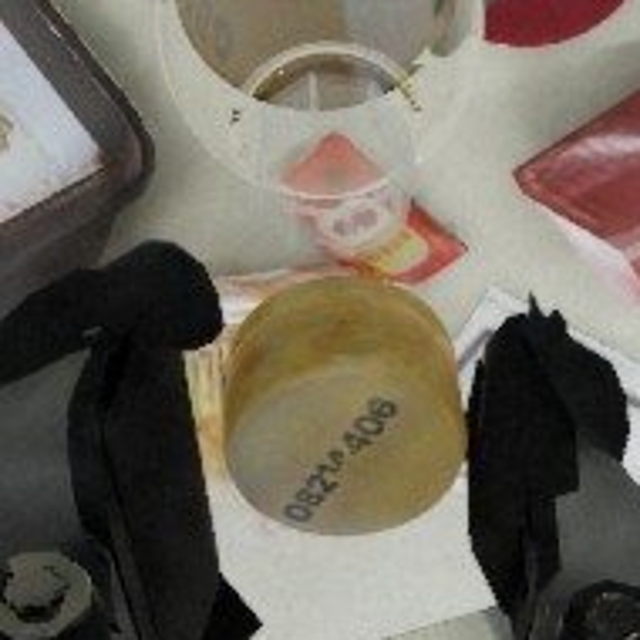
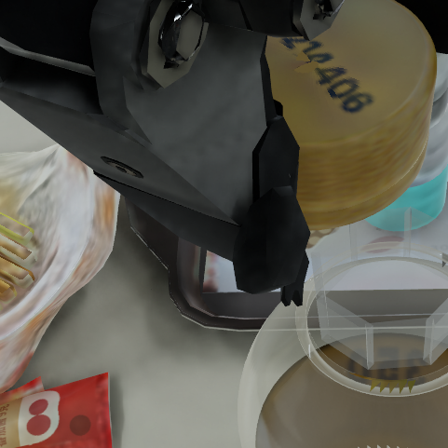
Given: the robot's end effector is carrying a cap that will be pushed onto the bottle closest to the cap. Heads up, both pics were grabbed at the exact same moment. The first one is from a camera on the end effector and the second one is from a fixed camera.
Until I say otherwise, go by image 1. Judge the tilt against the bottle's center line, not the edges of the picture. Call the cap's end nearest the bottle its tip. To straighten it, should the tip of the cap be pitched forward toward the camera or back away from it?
The tip should be pitched forward toward the camera.

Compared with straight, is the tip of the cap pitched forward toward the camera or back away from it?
The tip is pitched back away from the camera.

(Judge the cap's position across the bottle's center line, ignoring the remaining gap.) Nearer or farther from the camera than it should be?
farther
